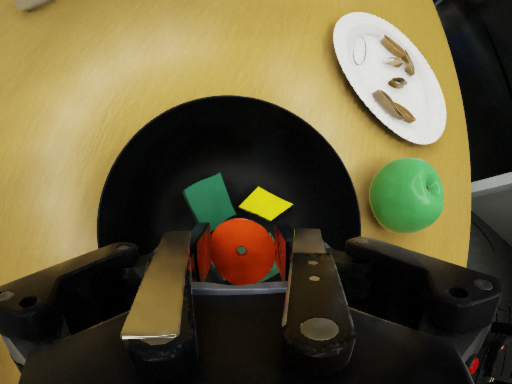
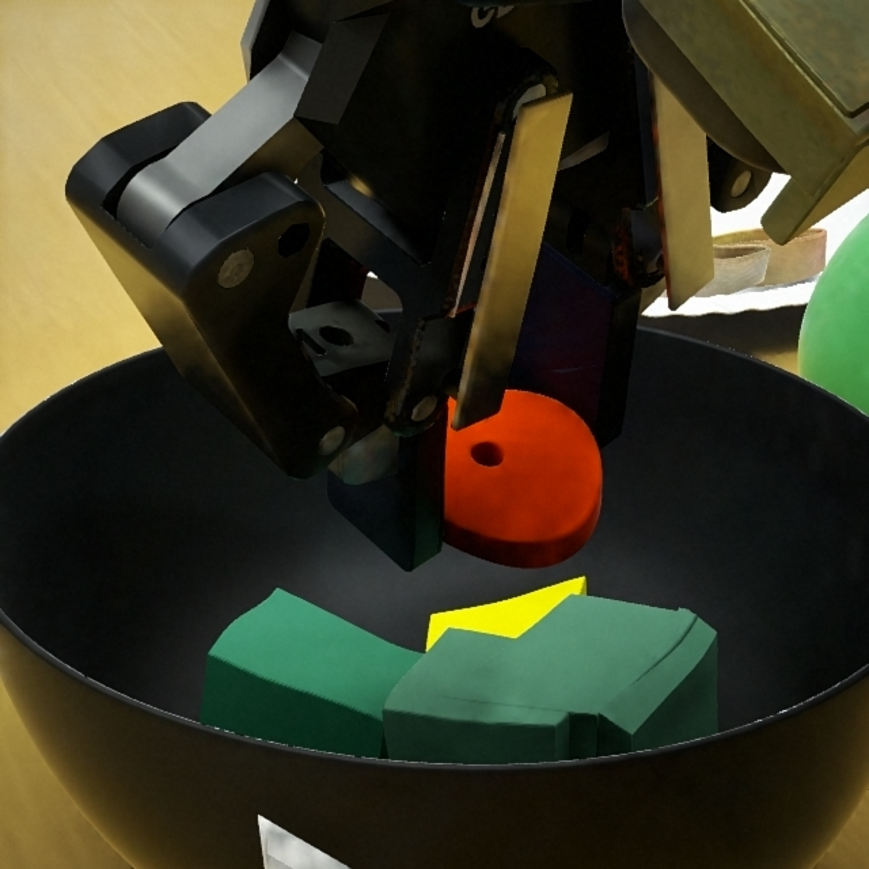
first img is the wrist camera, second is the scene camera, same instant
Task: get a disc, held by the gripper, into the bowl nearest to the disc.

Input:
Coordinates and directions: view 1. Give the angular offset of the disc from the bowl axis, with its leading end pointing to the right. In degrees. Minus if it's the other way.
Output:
14
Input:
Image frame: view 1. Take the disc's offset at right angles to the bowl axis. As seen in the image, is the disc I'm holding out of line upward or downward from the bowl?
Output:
downward
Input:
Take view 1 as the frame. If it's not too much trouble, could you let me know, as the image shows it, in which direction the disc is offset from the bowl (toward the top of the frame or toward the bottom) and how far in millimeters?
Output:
Toward the bottom of the frame, 14 mm
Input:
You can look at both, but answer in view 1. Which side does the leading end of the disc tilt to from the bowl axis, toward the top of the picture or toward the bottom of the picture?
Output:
up
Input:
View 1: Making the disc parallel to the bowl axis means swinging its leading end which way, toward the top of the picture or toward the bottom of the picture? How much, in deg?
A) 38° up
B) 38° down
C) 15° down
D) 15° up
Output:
C
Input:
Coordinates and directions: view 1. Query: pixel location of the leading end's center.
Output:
(242, 251)
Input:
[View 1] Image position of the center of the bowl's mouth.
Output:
(242, 225)
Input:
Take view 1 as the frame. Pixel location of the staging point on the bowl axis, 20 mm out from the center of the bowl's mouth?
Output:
(251, 223)
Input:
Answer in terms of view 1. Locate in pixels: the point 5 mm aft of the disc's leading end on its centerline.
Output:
(242, 254)
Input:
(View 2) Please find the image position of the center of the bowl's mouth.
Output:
(451, 500)
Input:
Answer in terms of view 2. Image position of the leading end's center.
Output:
(499, 493)
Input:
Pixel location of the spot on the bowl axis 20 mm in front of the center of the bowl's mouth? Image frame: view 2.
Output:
(454, 395)
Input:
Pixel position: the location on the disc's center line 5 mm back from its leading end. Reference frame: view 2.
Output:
(500, 473)
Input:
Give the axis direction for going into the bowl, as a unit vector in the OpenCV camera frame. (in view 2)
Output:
[-0.02, 0.90, 0.44]
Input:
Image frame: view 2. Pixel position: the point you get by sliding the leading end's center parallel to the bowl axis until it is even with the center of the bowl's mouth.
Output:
(498, 533)
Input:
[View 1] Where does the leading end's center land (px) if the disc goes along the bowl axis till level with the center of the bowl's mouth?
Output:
(240, 250)
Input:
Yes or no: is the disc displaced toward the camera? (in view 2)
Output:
Yes
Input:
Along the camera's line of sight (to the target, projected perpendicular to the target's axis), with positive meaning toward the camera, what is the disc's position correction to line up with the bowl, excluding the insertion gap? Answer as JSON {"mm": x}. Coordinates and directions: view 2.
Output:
{"mm": -12}
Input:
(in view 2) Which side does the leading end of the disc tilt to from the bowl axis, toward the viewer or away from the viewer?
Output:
away
